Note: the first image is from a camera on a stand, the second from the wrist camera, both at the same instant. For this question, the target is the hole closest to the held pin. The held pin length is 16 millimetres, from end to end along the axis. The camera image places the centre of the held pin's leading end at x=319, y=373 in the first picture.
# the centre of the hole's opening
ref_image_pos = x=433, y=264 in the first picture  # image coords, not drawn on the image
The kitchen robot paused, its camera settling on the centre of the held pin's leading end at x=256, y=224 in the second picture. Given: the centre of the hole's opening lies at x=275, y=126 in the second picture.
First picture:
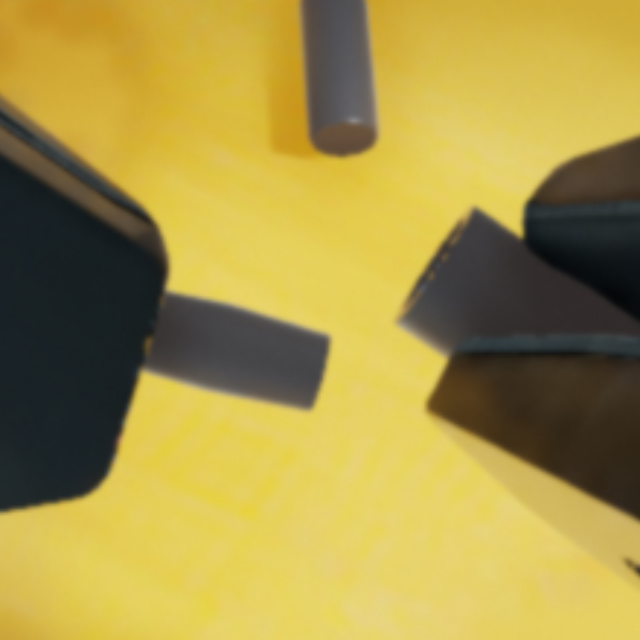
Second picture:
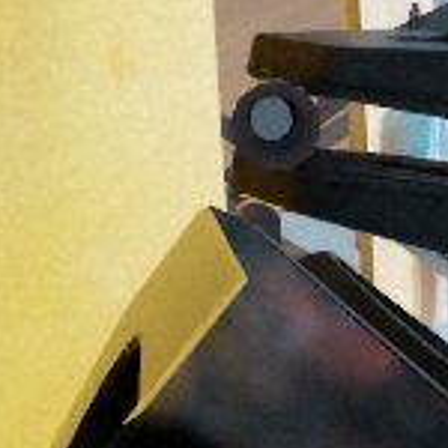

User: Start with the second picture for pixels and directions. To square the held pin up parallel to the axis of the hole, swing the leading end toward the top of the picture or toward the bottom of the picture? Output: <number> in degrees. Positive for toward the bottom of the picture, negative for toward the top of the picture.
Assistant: 19
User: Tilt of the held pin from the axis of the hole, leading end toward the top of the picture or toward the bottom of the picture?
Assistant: up
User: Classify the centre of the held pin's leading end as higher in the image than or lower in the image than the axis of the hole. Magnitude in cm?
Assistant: lower, 0.9 cm
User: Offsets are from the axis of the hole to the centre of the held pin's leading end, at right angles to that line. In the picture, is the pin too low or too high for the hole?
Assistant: It's too low in the picture.
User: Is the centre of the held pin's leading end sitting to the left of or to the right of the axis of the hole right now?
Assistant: left
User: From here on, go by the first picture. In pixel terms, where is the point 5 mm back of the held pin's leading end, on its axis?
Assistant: x=235, y=351
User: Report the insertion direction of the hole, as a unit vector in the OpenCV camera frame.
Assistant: [0.83, 0.56, 0.08]
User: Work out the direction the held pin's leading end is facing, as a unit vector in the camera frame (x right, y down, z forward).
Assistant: [0.95, 0.26, 0.17]
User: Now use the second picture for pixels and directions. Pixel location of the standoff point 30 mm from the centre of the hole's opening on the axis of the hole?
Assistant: x=282, y=158
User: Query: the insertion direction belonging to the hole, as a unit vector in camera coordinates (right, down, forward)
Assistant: [-0.05, 0.02, 1.00]
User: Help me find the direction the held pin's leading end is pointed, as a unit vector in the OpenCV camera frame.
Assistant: [0.01, -0.31, 0.95]
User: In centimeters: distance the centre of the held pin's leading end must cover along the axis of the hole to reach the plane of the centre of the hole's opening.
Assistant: 0.2 cm
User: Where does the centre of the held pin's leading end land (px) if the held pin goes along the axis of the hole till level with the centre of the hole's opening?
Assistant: x=256, y=220
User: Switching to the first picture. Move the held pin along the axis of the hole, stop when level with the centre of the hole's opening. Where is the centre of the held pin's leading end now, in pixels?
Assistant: x=349, y=393
